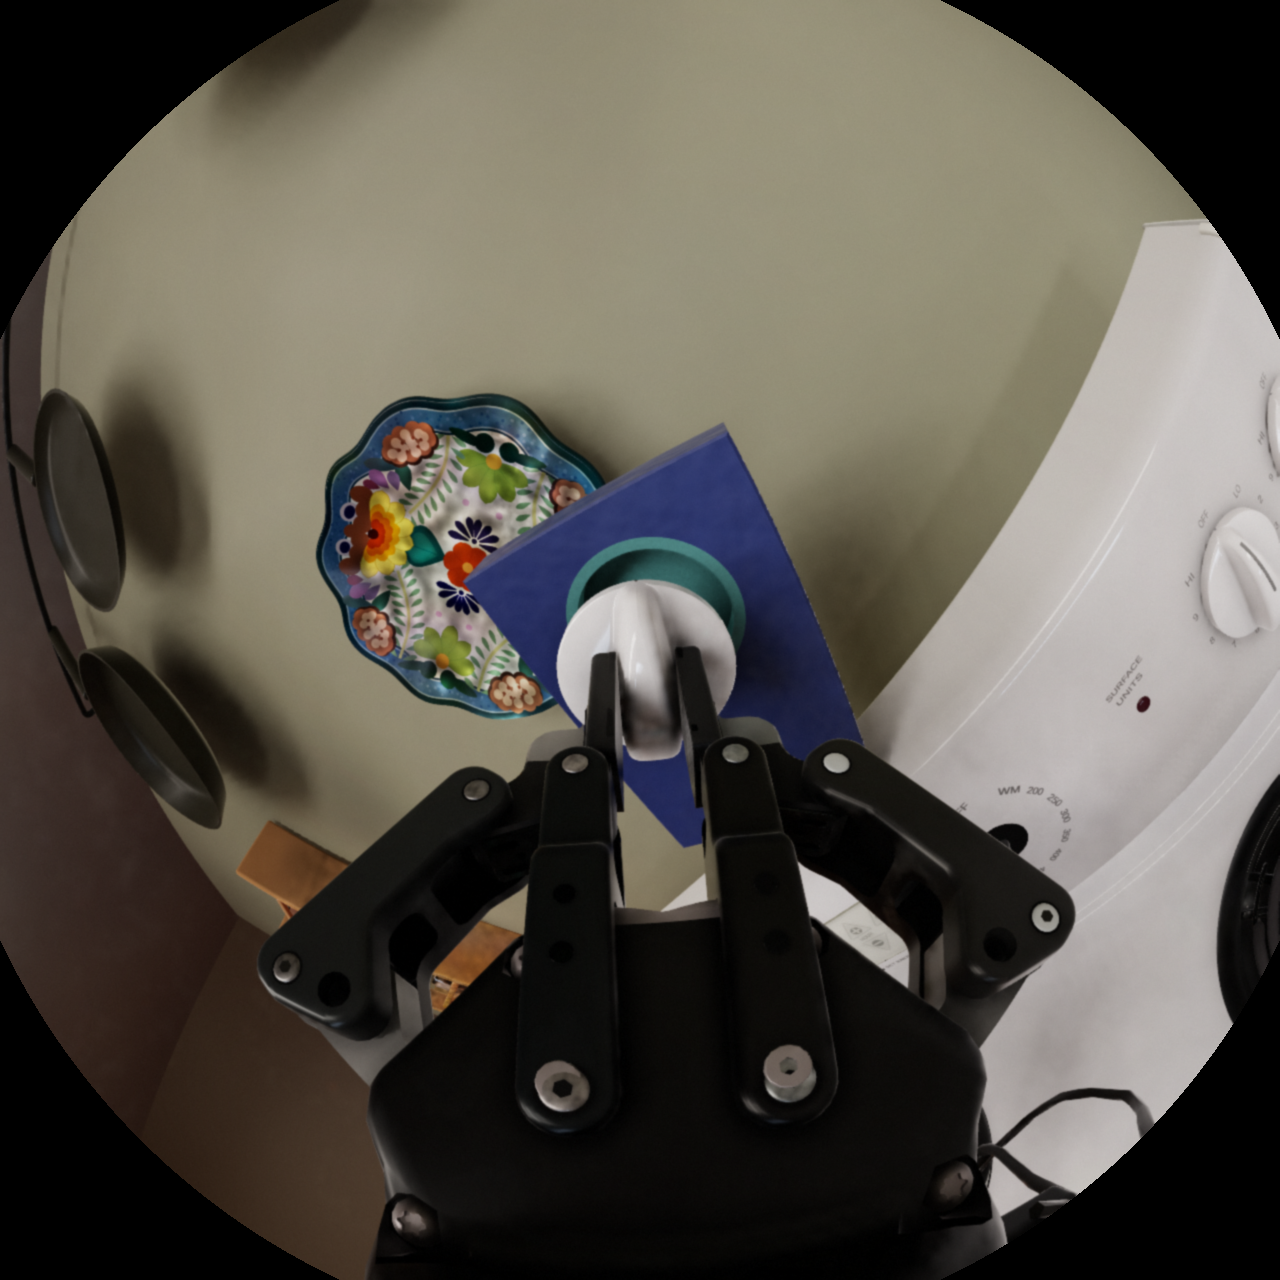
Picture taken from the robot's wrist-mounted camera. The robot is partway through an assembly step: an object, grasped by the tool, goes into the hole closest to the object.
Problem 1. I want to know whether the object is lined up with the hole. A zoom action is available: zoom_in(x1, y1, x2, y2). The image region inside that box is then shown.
zoom_in(500, 490, 800, 790)
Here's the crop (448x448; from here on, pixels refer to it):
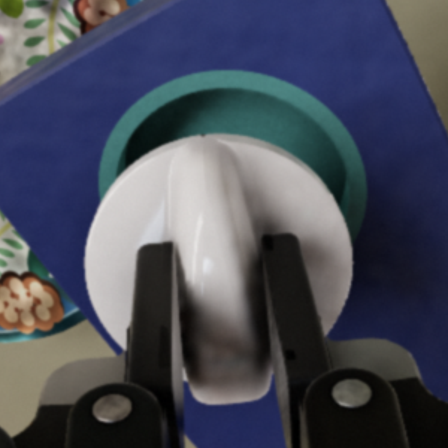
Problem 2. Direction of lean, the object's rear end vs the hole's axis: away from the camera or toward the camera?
toward
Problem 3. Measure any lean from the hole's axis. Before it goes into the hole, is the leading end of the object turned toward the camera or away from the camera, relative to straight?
away
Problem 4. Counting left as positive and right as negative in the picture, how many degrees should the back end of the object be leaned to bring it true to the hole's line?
5°
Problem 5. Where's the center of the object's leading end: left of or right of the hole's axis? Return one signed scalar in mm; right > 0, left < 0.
-1
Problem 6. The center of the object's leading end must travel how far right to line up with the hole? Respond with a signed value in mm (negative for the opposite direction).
1
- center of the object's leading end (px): (218,260)
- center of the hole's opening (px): (231,197)
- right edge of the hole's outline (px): (346,216)
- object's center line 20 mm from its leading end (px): (220,309)
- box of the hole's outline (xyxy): [115, 88, 348, 290]
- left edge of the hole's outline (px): (115,179)
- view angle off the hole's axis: 31 degrees
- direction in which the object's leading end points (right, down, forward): [0.00, -0.37, 0.93]
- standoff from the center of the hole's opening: 24 mm
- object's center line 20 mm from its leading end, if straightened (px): (207,328)
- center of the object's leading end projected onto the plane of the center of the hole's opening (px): (228,198)
